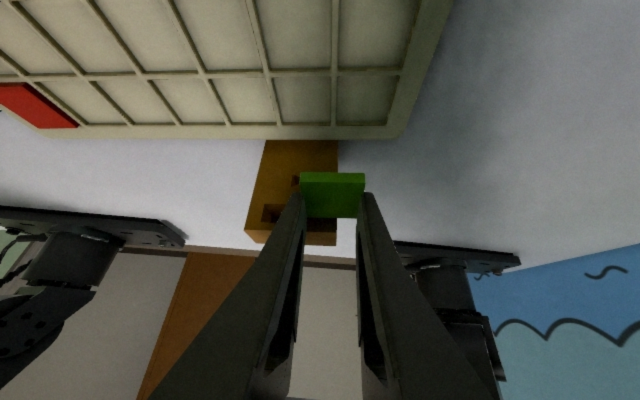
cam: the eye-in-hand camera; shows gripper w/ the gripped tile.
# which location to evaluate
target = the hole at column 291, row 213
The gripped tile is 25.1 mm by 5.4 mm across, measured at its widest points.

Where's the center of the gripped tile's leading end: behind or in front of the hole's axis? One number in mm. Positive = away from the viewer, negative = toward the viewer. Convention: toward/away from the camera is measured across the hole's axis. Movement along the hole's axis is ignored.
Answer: -6

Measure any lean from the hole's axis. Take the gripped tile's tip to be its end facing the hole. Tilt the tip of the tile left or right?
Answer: Right

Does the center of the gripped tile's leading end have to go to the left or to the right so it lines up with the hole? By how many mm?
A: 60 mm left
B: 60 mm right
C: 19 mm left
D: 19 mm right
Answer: C

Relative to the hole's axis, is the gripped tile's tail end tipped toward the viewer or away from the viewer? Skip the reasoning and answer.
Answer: away

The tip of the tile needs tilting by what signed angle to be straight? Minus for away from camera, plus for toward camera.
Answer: -7°

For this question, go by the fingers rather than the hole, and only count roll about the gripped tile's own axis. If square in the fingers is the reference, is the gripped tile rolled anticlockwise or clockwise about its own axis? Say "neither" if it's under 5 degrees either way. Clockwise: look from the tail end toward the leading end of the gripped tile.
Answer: neither

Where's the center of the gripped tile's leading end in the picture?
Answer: (331, 213)

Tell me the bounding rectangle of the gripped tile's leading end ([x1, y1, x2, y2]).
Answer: [304, 208, 358, 218]

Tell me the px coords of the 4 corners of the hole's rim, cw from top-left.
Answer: (264, 203), (322, 204), (321, 224), (260, 222)

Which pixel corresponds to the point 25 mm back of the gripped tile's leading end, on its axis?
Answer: (332, 177)

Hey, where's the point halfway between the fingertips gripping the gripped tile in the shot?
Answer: (331, 198)

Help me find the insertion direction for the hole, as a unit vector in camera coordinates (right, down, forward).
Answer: [0.05, 0.50, 0.87]

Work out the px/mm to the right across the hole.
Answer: 2.0

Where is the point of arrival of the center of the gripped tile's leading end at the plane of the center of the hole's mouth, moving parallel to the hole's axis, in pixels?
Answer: (331, 217)
